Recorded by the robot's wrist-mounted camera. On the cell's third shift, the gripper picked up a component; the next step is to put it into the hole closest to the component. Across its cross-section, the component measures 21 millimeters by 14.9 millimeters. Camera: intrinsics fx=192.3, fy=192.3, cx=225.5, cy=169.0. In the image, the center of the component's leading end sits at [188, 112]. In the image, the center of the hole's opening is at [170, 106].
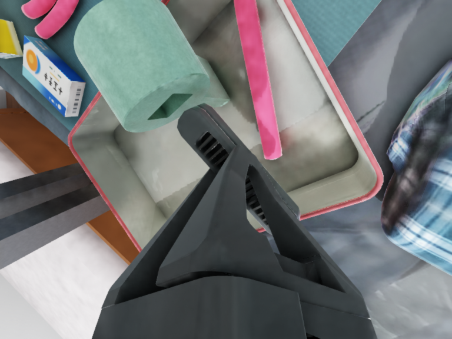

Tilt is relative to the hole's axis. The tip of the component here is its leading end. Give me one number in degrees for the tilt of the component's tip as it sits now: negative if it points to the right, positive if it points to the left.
+9.8°
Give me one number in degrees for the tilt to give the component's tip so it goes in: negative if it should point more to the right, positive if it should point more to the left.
-9.8°
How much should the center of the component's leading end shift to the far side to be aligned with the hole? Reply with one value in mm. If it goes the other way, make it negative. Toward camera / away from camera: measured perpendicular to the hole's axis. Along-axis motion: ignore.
5
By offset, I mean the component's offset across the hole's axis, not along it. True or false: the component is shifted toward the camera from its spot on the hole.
True
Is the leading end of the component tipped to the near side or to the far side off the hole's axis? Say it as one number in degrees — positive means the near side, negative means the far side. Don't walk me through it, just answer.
0.4
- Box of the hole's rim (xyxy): [146, 93, 193, 120]
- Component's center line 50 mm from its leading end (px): [244, 175]
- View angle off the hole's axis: 71.0°
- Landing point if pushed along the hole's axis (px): [179, 98]
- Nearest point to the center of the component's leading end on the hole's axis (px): [178, 120]
